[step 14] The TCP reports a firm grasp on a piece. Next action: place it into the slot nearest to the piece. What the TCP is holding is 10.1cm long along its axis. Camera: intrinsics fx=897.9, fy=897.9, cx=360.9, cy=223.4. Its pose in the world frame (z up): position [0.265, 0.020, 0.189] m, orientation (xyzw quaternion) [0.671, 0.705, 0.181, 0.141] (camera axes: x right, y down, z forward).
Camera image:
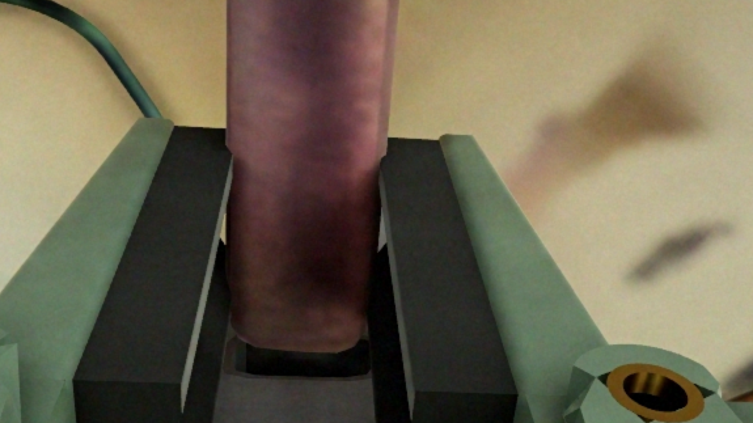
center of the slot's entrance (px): [304, 355]
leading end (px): [302, 341]
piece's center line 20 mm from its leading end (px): [307, 201]
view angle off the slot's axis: 55 deg
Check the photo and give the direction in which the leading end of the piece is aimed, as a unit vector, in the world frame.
[1.00, 0.00, 0.00]
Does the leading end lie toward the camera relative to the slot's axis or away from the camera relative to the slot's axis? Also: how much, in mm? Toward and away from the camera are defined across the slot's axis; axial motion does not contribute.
2.6 mm toward
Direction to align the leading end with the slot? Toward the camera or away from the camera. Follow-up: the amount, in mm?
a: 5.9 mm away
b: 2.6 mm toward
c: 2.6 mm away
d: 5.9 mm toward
c
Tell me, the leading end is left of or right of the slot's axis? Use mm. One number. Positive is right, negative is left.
-0.3
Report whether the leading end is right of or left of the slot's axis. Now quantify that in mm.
0.3 mm left
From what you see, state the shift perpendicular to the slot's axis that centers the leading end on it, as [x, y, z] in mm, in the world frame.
[0.0, 0.4, -2.6]
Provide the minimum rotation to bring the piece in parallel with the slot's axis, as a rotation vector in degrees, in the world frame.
[0, 0, 0]
